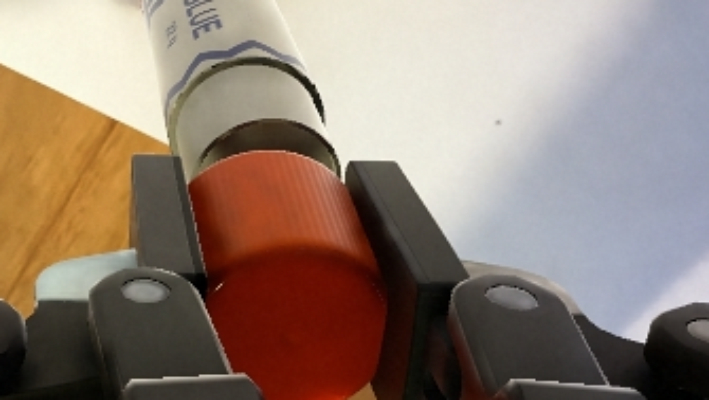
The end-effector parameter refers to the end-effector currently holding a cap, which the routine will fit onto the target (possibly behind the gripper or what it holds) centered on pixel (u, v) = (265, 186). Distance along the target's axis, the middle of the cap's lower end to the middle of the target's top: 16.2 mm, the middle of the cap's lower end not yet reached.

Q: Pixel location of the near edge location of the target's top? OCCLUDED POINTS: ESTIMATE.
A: (245, 121)

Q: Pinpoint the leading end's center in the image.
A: (260, 234)

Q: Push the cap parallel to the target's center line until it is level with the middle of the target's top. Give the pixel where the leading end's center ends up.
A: (243, 177)

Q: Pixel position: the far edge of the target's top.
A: (284, 247)

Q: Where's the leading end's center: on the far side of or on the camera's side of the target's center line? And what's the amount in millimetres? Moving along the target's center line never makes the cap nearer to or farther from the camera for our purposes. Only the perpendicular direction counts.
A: Camera's side, 2.8 mm

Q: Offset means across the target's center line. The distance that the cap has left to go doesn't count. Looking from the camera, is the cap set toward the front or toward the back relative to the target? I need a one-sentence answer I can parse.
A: It is set toward the front.

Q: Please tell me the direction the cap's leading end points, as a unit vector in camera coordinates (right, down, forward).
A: [-0.01, -0.47, 0.88]
